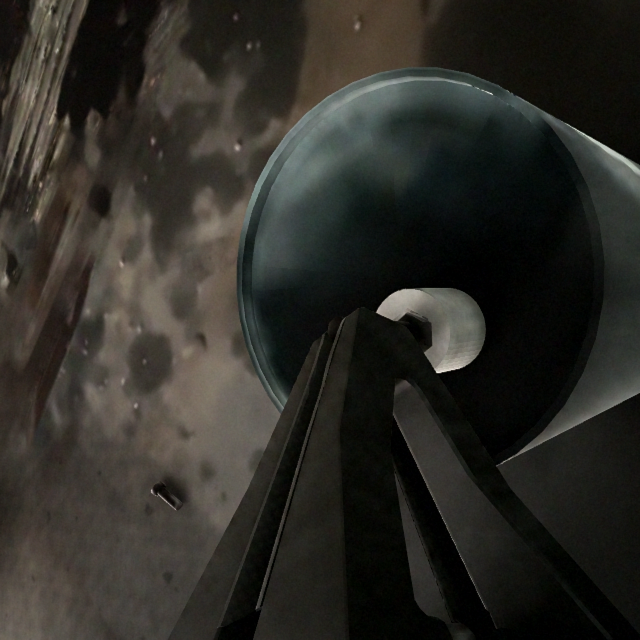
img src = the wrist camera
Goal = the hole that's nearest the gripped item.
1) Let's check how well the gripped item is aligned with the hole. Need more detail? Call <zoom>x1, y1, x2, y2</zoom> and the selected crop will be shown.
<zoom>300, 240, 470, 410</zoom>
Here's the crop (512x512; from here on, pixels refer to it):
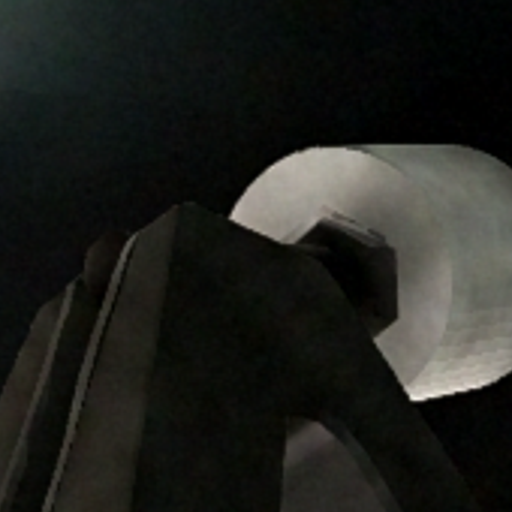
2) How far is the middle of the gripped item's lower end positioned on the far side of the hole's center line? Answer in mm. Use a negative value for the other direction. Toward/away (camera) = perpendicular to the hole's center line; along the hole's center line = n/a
-3
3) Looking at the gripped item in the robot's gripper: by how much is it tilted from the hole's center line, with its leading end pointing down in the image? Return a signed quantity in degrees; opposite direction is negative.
6
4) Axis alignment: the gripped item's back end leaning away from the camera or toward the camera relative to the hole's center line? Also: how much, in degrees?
away, 10 degrees
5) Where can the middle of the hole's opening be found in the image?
(331, 280)
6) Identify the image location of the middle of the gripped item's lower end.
(355, 288)
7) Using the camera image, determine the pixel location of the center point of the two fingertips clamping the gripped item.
(194, 286)
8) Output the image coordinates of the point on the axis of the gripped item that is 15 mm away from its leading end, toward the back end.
(207, 282)
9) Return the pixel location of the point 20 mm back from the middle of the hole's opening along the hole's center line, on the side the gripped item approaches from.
(175, 297)
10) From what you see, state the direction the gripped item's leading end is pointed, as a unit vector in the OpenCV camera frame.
[0.72, 0.04, 0.70]
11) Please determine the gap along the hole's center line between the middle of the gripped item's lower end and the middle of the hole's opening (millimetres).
2 mm
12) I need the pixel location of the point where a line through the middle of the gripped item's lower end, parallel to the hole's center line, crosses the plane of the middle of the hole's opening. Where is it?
(367, 286)
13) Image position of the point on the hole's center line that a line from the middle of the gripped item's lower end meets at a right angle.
(319, 281)
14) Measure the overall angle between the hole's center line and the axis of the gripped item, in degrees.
11 degrees
